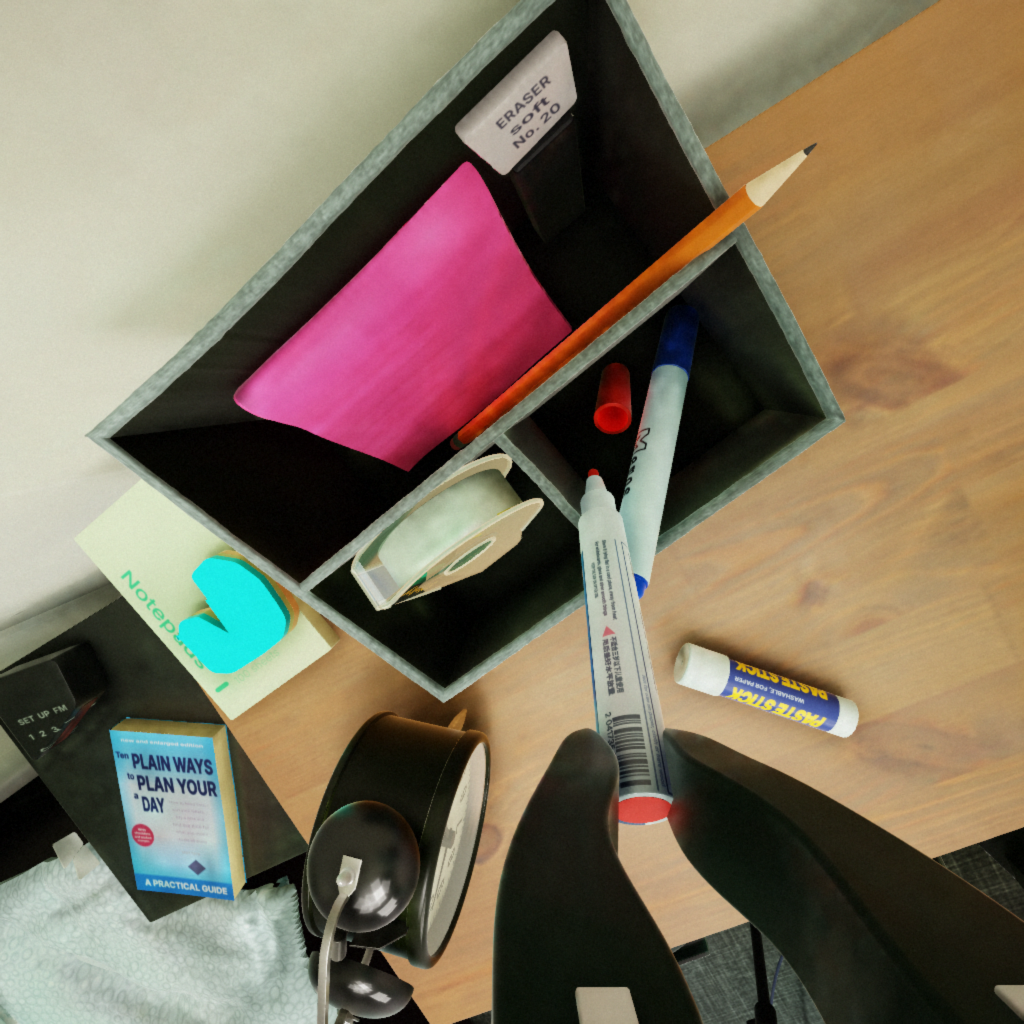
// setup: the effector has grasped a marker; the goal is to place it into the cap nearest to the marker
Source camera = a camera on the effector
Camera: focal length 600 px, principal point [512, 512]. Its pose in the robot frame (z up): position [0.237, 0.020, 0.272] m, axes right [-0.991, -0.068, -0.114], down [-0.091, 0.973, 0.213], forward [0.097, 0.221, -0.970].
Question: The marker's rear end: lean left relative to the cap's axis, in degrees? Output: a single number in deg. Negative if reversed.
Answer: -8.3
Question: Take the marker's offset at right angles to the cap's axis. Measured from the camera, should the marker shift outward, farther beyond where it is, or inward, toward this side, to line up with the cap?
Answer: Inward
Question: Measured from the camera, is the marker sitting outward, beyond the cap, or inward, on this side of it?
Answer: Outward
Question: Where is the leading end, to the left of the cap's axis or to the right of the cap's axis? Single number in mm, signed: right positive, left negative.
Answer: -5.9
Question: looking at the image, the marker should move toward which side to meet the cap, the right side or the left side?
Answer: the right side
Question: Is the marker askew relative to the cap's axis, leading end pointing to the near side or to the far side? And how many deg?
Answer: Far side, 2.0°
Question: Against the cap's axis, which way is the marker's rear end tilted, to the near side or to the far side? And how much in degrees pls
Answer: Near side, 2.0°
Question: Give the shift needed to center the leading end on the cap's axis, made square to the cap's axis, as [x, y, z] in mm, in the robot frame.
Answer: [-5.7, -3.9, 2.5]
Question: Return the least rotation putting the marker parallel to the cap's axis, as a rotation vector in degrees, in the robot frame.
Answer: [-2, 7, -4]
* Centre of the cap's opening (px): [612, 419]
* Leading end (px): [593, 471]
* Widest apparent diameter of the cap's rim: 31 px
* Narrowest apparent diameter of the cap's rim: 25 px
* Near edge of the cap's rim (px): [613, 406]
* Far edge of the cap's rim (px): [611, 431]
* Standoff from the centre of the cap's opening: 29.4 mm
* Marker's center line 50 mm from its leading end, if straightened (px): [583, 570]
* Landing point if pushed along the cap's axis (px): [597, 427]
